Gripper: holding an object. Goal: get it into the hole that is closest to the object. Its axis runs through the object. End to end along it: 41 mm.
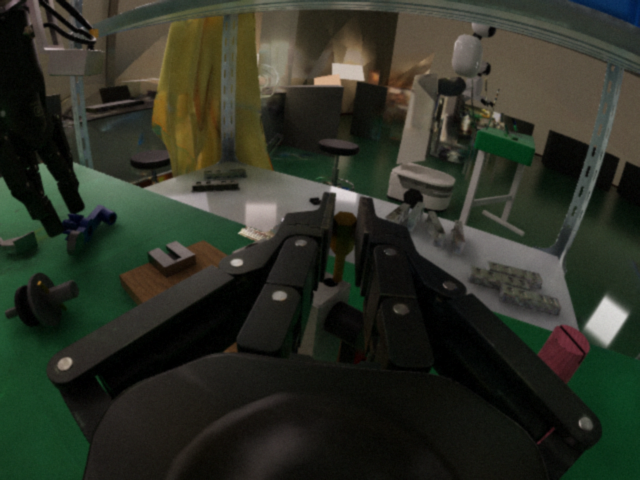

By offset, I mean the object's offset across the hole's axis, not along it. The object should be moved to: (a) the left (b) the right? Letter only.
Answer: a
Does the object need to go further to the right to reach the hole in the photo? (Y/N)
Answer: N
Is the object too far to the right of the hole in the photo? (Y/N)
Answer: Y
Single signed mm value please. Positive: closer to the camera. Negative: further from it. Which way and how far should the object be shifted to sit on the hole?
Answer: 1.6
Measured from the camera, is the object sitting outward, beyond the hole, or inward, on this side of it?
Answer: Outward
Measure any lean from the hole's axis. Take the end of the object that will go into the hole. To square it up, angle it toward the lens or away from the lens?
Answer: Toward the lens
